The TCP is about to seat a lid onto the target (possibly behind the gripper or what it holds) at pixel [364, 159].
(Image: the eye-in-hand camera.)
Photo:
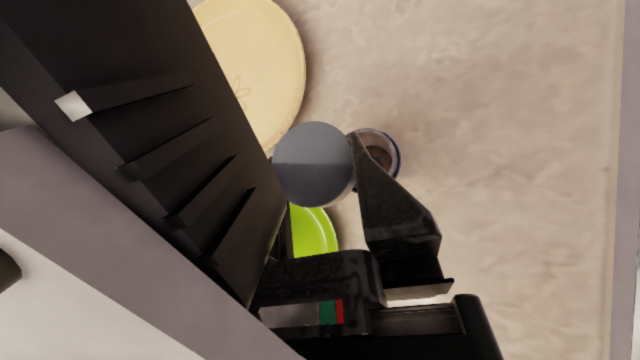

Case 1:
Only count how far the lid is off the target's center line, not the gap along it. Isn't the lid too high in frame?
No
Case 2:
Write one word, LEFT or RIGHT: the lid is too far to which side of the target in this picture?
LEFT
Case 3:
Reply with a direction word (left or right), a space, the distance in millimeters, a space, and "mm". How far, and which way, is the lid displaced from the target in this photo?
left 26.2 mm
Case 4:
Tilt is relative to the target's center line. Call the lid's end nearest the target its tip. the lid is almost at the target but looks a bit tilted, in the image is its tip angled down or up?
its tip is angled down.
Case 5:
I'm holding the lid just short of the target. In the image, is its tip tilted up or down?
Down
